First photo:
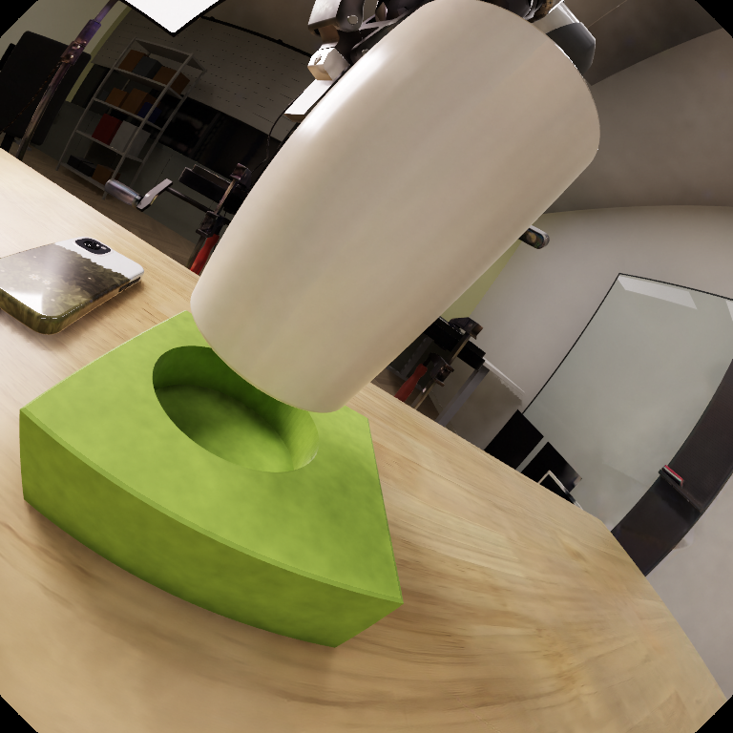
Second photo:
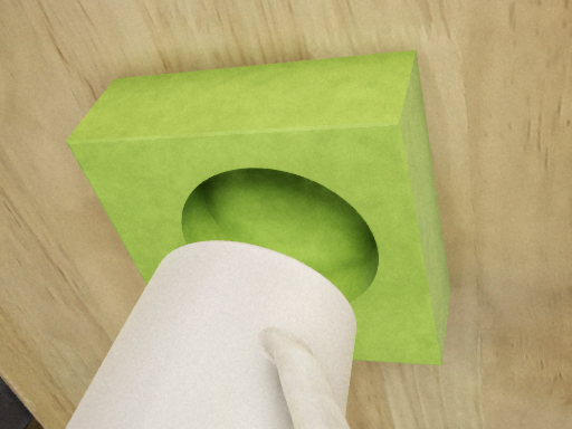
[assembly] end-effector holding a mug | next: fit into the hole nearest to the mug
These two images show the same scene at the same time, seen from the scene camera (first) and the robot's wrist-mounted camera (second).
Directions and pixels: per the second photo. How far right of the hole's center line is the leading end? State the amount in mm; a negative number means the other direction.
-0.3
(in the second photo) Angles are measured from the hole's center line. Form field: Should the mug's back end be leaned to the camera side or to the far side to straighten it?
The back end should be leaned 6.1° to the camera side.
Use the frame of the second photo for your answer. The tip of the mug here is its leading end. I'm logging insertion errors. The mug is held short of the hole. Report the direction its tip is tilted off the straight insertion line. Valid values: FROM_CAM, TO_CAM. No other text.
TO_CAM
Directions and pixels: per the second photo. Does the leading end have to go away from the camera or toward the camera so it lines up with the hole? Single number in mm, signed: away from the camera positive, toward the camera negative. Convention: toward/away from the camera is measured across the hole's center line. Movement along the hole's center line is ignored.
0.0
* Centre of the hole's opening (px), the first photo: (240, 400)
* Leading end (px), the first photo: (271, 344)
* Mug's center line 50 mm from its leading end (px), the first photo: (360, 234)
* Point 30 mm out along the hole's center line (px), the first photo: (276, 337)
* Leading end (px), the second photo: (255, 303)
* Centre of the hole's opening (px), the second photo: (277, 246)
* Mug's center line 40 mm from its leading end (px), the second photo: (217, 414)
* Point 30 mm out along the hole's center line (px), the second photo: (253, 311)
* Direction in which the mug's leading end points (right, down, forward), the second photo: [0.26, -0.75, 0.61]
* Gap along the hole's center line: 26.7 mm
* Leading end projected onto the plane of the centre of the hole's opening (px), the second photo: (276, 246)
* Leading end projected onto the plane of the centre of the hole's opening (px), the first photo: (239, 400)
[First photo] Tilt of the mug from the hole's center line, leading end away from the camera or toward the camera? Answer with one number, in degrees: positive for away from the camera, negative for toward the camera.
2.1
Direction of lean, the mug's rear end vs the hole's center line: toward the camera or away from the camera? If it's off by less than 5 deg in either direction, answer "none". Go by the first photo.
none
